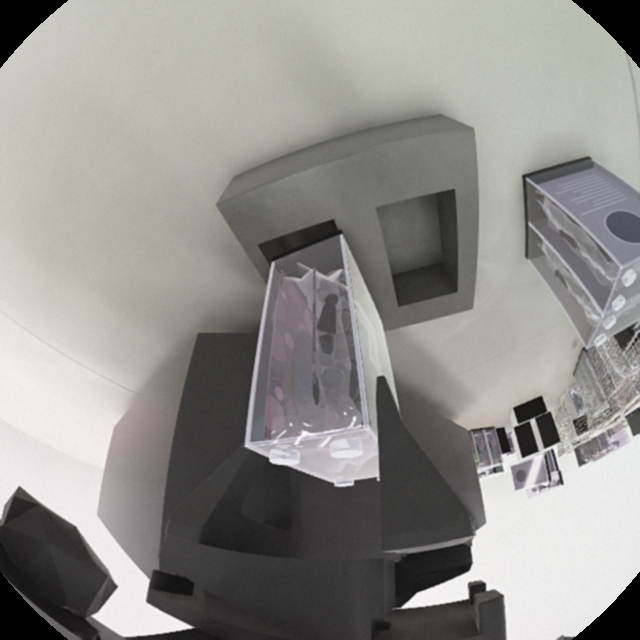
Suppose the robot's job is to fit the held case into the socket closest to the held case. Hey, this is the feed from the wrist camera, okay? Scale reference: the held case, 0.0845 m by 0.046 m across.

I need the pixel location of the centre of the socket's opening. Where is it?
(319, 283)
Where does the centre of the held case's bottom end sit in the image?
(333, 291)
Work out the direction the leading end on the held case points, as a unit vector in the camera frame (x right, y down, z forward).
[-0.02, -0.73, 0.68]
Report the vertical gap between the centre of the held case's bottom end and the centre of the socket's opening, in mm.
2.9 mm
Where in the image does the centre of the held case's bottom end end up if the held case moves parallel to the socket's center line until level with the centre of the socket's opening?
(332, 288)
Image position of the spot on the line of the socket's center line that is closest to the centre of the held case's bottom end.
(319, 286)
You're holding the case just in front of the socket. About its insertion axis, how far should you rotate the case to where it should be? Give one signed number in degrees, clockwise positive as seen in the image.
+5°
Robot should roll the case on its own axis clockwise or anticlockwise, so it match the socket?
clockwise
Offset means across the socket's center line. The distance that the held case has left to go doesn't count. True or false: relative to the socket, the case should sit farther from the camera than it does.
False
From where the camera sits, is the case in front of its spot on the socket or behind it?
behind
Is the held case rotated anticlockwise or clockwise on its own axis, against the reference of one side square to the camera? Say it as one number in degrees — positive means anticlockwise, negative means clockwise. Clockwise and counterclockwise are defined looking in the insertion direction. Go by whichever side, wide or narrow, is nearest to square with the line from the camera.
19
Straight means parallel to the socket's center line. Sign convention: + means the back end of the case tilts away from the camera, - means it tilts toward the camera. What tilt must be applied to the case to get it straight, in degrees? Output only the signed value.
+2
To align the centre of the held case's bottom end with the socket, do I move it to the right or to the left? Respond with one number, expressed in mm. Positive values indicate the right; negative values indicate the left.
-9.2
